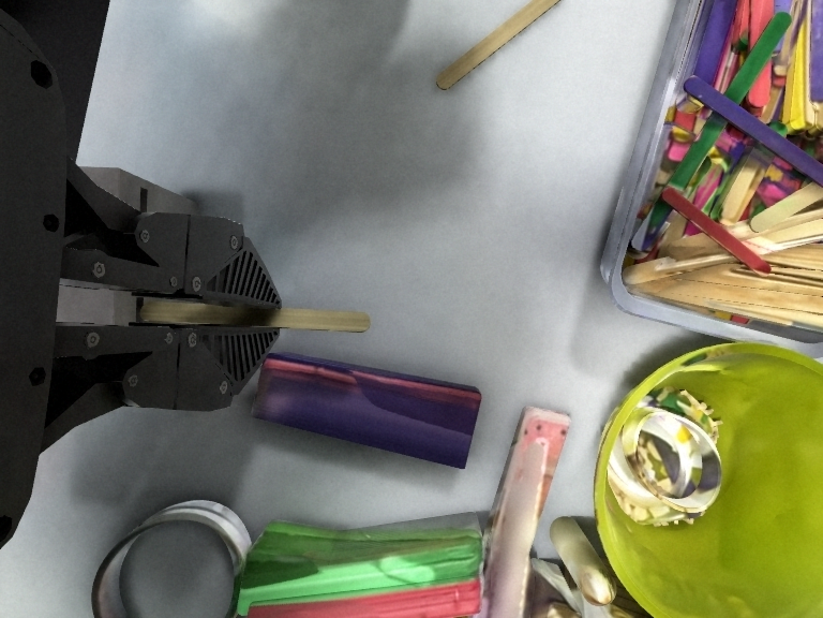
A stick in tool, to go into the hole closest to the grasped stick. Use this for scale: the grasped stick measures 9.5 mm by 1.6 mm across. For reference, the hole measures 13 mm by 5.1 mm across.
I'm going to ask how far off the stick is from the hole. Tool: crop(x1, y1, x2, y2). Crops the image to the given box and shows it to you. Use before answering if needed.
crop(120, 260, 230, 370)
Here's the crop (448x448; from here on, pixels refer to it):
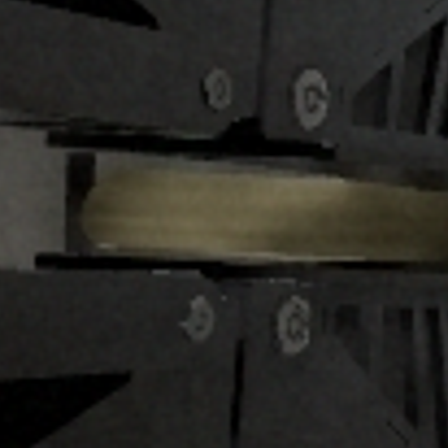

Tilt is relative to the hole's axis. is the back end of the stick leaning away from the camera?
no

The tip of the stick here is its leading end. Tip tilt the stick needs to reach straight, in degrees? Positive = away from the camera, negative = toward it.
-2°

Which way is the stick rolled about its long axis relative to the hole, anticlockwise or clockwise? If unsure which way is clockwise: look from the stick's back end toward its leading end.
Clockwise

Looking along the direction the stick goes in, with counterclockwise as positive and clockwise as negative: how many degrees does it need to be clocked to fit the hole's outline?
22°

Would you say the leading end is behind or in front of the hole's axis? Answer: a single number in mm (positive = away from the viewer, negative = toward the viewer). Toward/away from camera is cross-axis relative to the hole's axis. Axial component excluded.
0

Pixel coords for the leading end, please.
(86, 207)

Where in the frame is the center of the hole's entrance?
(79, 208)

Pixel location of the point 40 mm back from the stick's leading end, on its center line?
(416, 224)

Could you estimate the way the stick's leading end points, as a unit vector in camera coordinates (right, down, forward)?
[-1.00, -0.05, 0.07]

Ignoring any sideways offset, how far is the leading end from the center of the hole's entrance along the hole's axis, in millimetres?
1 mm

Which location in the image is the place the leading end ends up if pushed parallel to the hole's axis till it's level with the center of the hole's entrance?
(78, 207)

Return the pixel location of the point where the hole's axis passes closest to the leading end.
(87, 208)

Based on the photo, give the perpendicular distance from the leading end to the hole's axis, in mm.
0 mm
